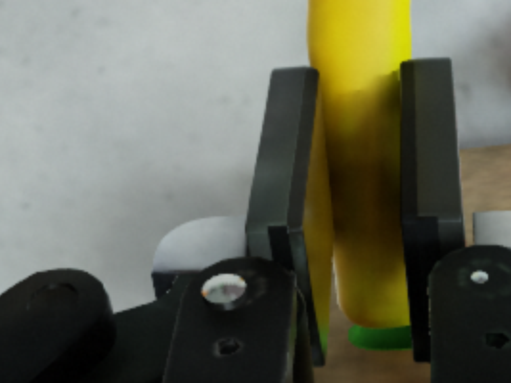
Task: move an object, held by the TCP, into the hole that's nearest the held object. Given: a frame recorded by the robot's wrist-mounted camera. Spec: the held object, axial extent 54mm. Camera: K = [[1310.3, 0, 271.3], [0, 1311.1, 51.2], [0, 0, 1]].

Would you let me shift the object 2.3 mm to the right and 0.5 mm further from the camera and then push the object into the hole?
Not yet. Swing the object's tail end 3 degrees further from the camera, pivoting on its leading end. Then make that move, and guide it straight in.

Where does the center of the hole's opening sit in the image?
[406, 330]

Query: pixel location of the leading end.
[389, 317]

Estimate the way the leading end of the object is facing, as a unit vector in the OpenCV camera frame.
[0.10, 0.97, 0.22]

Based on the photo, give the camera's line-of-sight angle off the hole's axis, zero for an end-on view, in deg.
68

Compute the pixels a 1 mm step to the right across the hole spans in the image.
7.3

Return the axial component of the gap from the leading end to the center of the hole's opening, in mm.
2.3

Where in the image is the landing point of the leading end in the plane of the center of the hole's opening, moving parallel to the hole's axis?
[390, 333]
